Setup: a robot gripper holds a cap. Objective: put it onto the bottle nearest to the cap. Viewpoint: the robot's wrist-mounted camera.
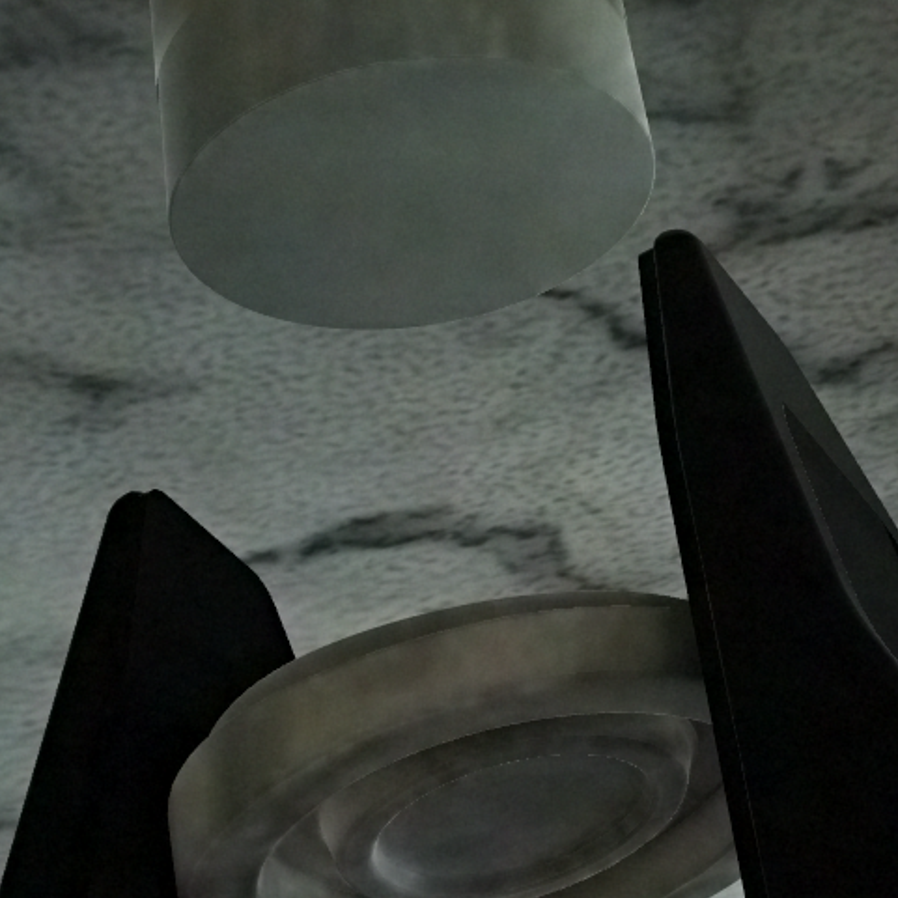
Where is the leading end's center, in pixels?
x=490, y=729
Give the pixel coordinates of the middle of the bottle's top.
x=415, y=207
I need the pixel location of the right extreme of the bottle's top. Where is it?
x=659, y=171
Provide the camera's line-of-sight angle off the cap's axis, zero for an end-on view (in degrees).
64°
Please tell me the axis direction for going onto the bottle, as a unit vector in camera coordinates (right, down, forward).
[-0.15, -0.81, 0.57]
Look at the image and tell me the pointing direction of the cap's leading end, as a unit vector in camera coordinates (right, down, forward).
[-0.15, -0.75, 0.64]
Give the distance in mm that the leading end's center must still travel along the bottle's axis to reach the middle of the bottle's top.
28.9 mm
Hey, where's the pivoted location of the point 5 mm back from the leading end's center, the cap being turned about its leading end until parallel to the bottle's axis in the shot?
x=503, y=823
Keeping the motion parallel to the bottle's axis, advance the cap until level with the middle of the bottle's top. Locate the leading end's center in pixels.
x=421, y=262
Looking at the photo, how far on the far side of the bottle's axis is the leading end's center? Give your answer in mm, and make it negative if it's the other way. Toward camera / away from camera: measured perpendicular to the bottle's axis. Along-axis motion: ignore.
6.0
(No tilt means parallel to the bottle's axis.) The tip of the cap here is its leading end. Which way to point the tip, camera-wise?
Toward the camera.
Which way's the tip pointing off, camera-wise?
Away from the camera.
